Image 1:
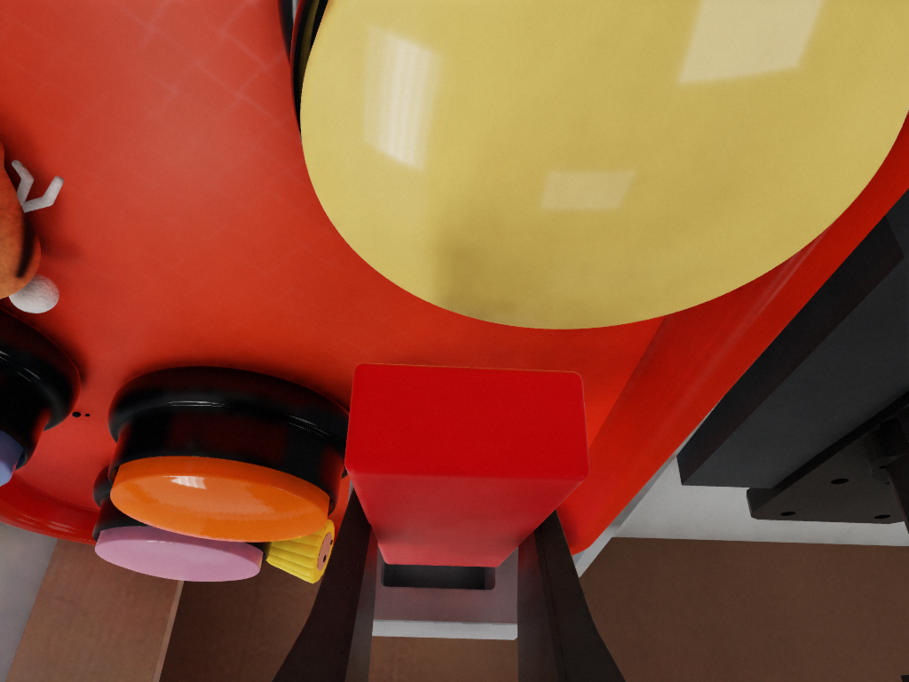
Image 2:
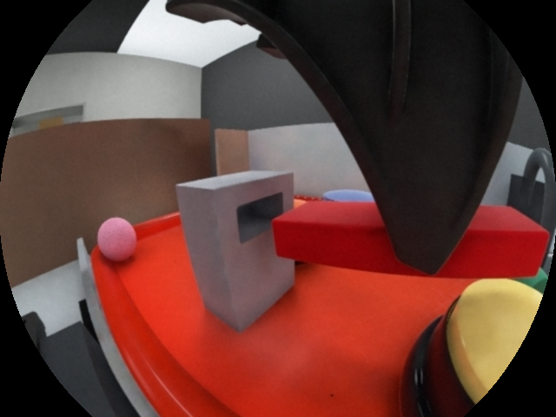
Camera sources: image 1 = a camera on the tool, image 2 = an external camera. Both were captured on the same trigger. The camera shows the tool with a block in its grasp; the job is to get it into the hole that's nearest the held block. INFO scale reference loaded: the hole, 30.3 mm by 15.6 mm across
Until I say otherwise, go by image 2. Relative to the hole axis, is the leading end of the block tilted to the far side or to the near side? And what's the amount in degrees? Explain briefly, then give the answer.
If it were straight, the block would be seen about 61° from end-on
It's seen about 60° from end-on
Its back end leans 61 - 60 = 1° to the near side, so its leading end points to the far side
So: far side, 1°
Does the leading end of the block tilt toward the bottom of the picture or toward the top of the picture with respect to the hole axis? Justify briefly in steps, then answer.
Leading end at (293,225)
50 mm back along its center line: (430,234)
If it were straight, that would be at (427,252)
The difference has a component of 17.4 px toward the top of the picture
At about 3.22 px/mm, that's 17.4 / 3.22 = 5.4 mm
Its back end leans asin(5.4 / 50) = 6° that way, so its leading end points toward the bottom of the picture
So: down
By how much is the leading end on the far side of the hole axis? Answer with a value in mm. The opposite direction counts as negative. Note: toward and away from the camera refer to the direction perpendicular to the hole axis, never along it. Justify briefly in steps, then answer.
Image 2: leading end at (293,225), hole at (263,215)
Image 1: leading end at (443,536), hole at (438,557)
Let g be the gap along the axis, d the offset away from image 2's camera, and s the offset downward in image 2
s ≈ 1.5 mm
In image 2 it looks 12.2 mm out along the axis: 0.78 g + 0.62 d - 0.01 s = 12.2
In image 1 it looks -0.2 mm across the axis (right is positive): -0.98 d + 0.21 s = -0.2
Solving: g = 15.2 mm, d = 0.5 mm
So: 0.5
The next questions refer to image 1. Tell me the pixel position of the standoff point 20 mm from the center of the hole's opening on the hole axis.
(443,537)
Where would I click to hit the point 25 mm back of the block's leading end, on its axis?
(447,518)
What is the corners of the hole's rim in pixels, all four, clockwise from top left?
(384,526), (494,530), (495,590), (380,586)
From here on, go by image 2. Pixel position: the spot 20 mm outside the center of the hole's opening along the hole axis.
(304,224)
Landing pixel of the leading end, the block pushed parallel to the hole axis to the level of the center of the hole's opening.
(263,218)
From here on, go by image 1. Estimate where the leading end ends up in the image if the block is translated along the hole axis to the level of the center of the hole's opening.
(439,551)
